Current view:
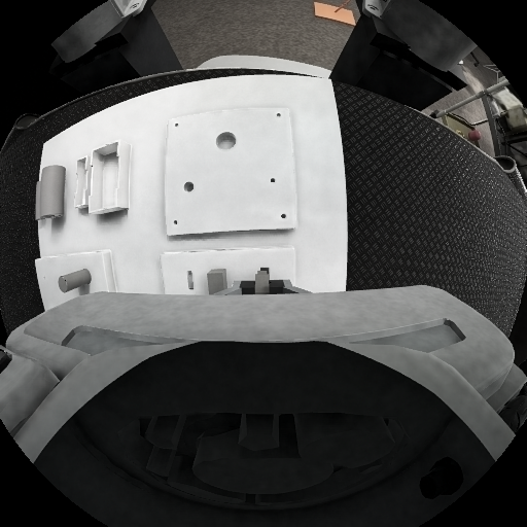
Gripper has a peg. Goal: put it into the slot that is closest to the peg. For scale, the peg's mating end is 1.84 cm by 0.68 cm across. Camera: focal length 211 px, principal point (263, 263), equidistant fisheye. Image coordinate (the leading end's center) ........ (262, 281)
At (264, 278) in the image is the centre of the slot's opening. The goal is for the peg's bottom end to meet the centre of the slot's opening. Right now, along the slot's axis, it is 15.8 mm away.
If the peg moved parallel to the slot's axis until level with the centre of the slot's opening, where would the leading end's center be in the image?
(261, 276)

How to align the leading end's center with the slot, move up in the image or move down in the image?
Down

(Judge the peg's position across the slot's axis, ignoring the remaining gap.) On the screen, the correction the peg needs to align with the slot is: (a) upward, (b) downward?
(b) downward

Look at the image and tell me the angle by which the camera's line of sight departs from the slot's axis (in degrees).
14 deg

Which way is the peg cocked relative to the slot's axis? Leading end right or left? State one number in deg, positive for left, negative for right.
0

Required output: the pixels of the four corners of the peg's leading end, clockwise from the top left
(257, 270), (266, 270), (266, 292), (257, 292)

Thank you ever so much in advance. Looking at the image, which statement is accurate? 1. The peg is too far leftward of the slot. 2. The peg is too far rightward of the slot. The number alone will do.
1

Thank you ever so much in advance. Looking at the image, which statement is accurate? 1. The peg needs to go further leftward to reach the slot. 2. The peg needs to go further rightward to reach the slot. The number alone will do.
2

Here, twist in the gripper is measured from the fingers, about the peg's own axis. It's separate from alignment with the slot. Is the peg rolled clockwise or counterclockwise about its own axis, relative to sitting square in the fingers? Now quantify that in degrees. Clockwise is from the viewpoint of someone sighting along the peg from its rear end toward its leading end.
Clockwise, 2 deg

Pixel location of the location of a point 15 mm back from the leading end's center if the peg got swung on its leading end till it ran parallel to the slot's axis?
(262, 287)

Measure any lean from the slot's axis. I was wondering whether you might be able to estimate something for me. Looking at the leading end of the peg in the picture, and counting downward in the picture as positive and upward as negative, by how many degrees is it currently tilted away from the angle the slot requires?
-10°

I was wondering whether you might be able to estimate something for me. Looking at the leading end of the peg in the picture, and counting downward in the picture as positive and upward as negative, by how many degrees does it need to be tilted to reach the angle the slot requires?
+10°

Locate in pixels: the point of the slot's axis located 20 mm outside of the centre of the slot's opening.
(265, 285)

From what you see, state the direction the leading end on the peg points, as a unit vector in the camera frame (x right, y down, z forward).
[-0.01, -0.35, 0.94]

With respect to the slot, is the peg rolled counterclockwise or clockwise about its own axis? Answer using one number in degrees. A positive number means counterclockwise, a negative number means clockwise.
-3

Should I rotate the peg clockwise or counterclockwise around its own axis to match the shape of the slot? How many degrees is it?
Counterclockwise, 3 deg
